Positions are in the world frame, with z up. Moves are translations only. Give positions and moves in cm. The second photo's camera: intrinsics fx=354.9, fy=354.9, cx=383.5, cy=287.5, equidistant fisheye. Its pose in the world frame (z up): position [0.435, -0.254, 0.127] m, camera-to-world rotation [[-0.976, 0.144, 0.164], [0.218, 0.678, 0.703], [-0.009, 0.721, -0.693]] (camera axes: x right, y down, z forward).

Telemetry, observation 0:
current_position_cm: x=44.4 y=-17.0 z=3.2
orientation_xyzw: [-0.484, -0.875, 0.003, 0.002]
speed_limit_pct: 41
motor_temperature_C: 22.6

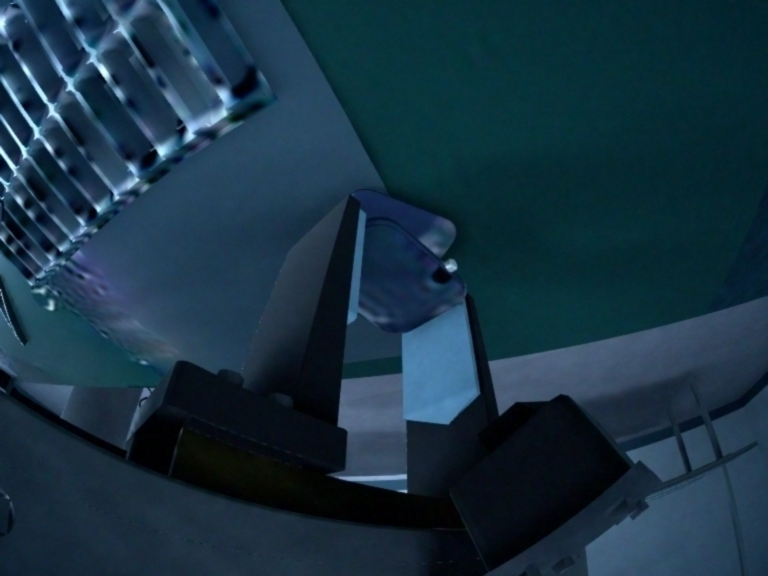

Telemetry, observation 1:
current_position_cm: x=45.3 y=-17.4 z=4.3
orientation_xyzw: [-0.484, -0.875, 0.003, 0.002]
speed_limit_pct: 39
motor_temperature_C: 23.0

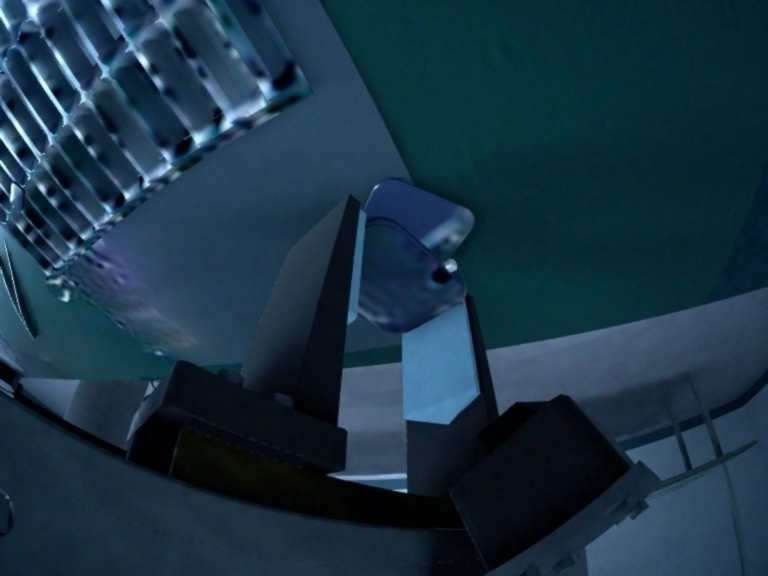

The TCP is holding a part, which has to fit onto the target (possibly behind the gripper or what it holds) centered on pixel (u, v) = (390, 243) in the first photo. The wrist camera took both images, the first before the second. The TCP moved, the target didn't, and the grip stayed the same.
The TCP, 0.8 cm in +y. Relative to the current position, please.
x=0.0 y=0.8 z=0.0
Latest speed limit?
39%
